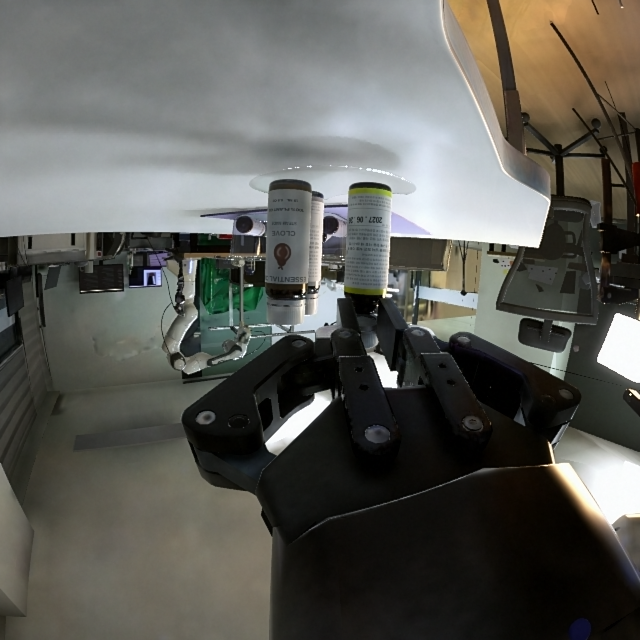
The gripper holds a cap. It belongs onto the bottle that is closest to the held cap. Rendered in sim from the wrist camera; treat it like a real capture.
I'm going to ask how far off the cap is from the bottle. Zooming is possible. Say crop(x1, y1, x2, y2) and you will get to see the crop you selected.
crop(310, 270, 410, 370)
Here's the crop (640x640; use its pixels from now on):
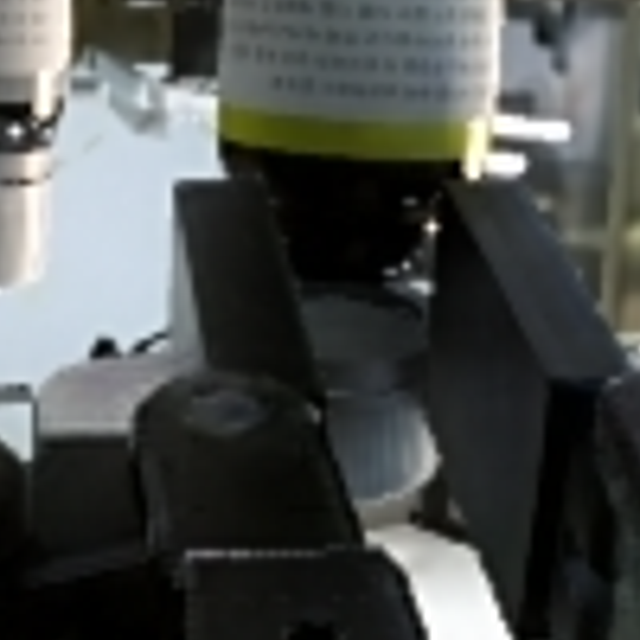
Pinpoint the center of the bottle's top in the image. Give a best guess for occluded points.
(345,267)
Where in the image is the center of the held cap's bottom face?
(330,311)
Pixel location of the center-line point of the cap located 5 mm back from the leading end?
(326,364)
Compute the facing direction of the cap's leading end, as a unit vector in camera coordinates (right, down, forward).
[0.01, -0.93, -0.38]
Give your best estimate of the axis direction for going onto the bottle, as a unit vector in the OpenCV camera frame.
[0.04, -0.98, -0.20]
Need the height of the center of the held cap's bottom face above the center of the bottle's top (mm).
4
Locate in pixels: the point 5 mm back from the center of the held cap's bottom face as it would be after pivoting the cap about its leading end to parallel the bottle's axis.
(326,367)
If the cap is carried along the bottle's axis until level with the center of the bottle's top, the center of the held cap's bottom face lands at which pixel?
(333,268)
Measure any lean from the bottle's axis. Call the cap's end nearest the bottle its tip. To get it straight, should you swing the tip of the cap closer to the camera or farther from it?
farther
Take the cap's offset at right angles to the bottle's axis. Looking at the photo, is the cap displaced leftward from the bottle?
Yes
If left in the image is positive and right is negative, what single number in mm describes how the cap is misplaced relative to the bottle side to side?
+1 mm
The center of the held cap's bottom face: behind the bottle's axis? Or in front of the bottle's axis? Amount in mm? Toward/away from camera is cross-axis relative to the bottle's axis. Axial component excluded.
Unclear from this view: probably between 5 mm in front and 9 mm behind. I'd look again from closer, or from another side.
